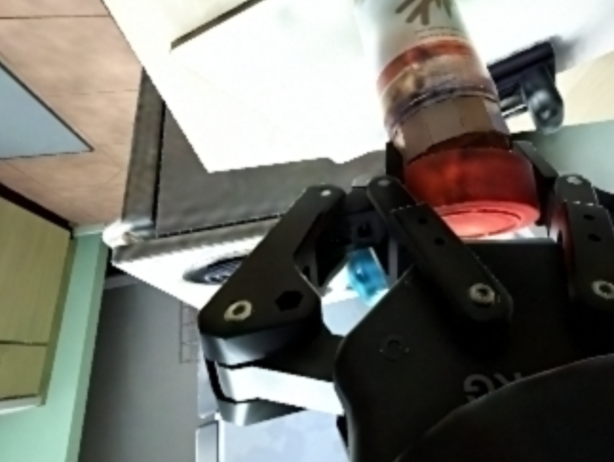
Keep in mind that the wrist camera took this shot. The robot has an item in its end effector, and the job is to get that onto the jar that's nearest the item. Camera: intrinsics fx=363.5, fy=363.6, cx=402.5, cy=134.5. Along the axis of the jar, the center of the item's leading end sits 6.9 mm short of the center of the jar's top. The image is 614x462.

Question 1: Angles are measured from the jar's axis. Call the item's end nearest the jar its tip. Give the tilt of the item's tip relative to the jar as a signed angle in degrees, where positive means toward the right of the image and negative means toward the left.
+12°

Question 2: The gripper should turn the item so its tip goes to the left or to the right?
So the tip goes to the left.

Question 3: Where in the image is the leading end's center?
(463, 177)

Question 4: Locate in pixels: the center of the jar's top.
(458, 161)

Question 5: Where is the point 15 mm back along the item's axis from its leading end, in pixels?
(467, 212)

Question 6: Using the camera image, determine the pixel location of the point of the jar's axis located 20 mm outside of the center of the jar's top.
(474, 205)

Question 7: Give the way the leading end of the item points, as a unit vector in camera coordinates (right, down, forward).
[-0.03, -0.87, 0.48]

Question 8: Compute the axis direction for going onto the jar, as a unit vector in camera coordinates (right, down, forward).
[-0.24, -0.84, 0.49]

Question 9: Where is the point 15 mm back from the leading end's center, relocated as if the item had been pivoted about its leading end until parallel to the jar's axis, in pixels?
(475, 211)

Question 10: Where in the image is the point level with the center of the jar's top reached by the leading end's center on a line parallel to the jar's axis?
(458, 162)

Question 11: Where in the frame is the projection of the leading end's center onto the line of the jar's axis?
(463, 176)

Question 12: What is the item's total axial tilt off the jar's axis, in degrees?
12
